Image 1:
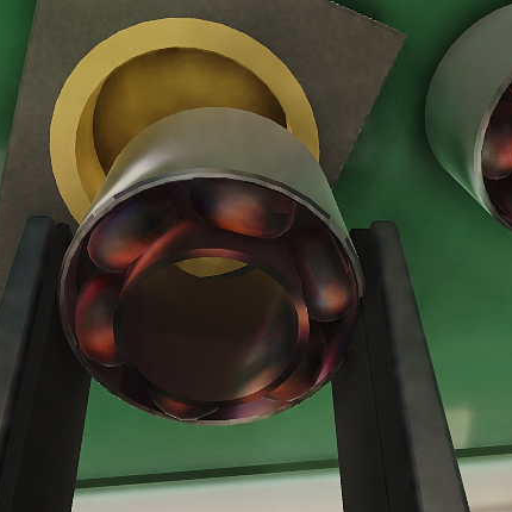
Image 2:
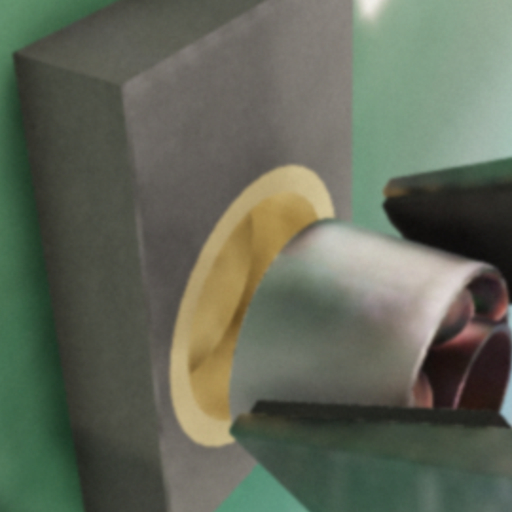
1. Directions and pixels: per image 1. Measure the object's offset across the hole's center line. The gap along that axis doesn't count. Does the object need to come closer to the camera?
Yes.

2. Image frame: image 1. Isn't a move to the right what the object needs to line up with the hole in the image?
No

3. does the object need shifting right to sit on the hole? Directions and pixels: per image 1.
no

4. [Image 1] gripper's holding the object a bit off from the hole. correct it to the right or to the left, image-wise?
to the left
